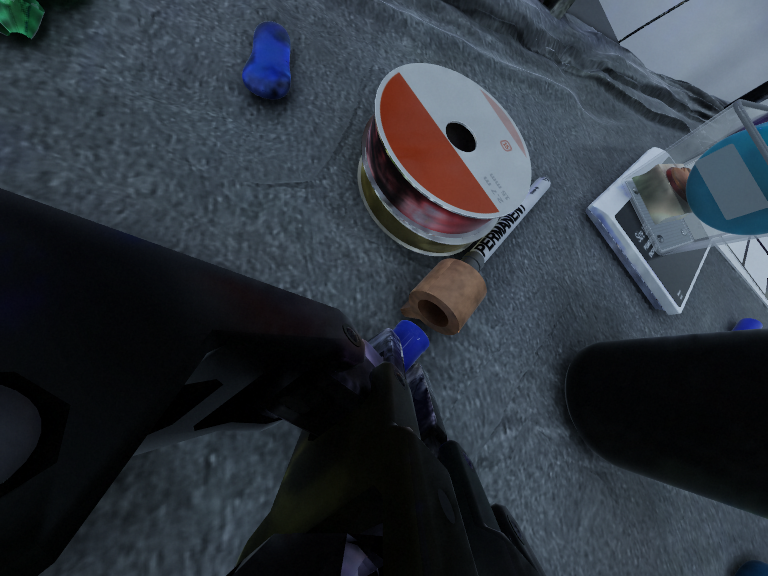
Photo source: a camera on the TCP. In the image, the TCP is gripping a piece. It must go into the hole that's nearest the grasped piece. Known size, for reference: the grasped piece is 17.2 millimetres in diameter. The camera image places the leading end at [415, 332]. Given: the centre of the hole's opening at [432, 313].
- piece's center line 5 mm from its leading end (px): [408, 340]
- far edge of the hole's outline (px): [427, 319]
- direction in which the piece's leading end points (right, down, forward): [0.66, -0.62, 0.42]
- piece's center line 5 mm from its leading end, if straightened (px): [408, 340]
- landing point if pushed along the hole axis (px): [432, 311]
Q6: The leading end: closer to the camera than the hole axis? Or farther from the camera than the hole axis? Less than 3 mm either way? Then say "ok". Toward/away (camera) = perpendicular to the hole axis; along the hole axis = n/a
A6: ok
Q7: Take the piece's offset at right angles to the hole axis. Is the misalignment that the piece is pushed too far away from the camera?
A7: No
